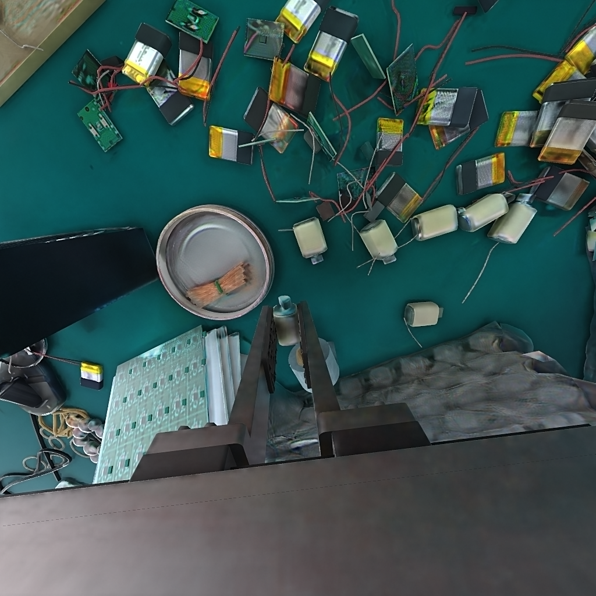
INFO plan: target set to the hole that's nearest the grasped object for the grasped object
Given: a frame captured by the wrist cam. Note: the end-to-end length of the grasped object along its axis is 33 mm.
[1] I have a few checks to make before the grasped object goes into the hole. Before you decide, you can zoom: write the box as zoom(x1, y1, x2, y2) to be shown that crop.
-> zoom(210, 270, 340, 400)
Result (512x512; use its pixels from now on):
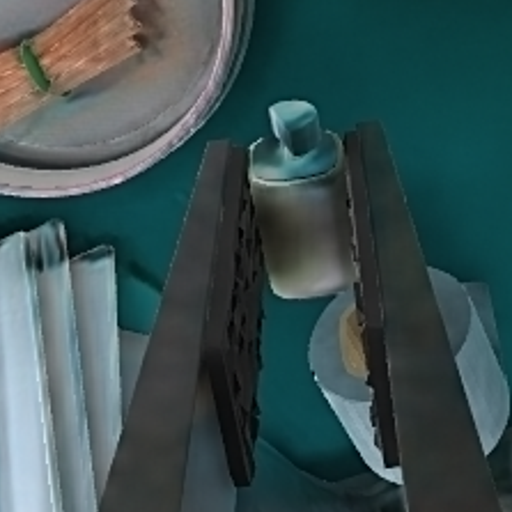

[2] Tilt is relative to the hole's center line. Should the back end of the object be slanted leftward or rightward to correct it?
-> It should be slanted leftward.

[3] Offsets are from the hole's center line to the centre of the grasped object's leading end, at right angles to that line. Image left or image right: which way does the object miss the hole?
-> Image left

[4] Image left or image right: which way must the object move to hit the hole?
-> Image right

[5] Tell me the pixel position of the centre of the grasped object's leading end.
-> [315, 273]

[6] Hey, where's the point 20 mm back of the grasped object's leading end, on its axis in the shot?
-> [299, 181]

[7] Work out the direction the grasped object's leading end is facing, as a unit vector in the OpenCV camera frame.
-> [0.11, 0.85, 0.52]

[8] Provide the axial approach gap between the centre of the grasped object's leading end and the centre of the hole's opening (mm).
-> 21.6 mm

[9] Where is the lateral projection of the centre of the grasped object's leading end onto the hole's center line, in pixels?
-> [347, 248]

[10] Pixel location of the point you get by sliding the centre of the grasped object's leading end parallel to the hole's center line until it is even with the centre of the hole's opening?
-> [359, 353]
